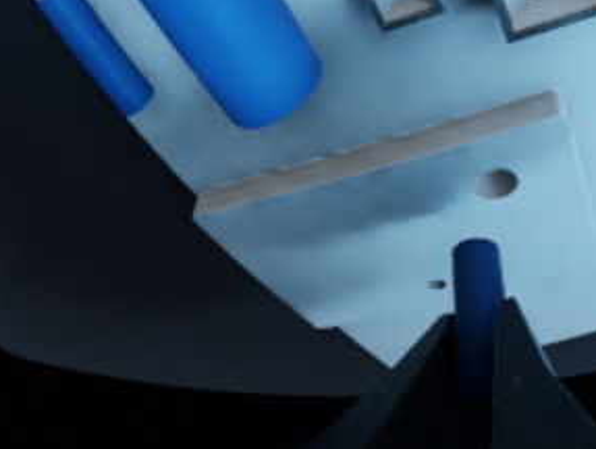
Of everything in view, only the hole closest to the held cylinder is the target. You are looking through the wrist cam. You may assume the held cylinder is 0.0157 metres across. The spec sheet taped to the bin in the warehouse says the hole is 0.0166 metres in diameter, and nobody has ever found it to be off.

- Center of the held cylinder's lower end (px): [475, 251]
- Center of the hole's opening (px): [494, 184]
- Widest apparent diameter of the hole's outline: 47 px
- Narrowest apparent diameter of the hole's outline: 30 px
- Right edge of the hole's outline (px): [518, 181]
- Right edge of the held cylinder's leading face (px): [499, 248]
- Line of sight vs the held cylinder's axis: 52 deg
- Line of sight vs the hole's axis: 51 deg
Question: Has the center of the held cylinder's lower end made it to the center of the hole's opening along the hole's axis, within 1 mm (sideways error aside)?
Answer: No
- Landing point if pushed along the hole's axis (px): [467, 191]
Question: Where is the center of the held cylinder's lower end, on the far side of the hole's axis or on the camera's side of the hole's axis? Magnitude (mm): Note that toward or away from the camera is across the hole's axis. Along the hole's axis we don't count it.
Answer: Far side, 1.2 mm
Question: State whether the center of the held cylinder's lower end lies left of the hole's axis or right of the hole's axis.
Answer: Left
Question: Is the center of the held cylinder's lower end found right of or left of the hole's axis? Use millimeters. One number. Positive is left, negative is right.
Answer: 9.9
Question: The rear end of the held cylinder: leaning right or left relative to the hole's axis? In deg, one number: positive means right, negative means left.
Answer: -1
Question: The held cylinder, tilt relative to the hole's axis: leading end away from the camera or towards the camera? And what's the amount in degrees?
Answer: Away, 5 deg
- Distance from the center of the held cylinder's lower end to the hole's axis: 10.0 mm
